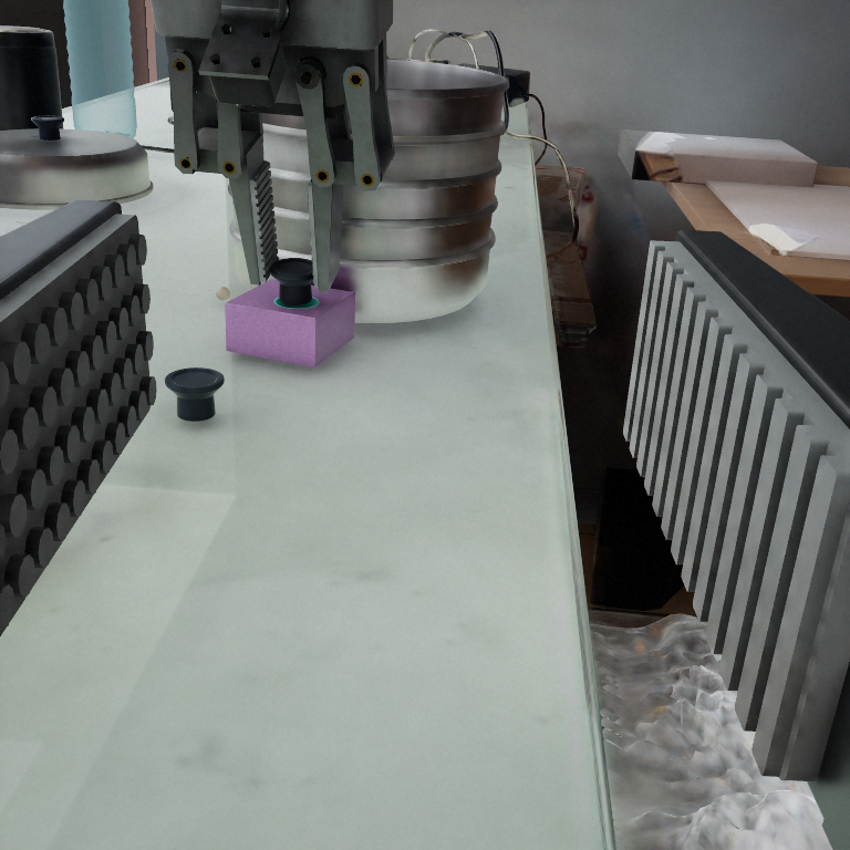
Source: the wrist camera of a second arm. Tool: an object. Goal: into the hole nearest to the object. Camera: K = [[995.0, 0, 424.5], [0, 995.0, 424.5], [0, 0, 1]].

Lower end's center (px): (295, 298)
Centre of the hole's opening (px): (296, 301)
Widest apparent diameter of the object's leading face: 33 px
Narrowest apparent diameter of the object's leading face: 14 px
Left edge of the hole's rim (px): (275, 301)
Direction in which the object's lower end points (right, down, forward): [-0.04, 0.85, 0.53]
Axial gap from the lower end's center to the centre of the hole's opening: 2 mm
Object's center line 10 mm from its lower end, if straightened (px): (295, 279)
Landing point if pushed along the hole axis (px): (295, 302)
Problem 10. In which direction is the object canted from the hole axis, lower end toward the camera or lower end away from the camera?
Away
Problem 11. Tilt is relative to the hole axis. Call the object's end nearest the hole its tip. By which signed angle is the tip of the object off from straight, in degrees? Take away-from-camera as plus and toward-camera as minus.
+8°
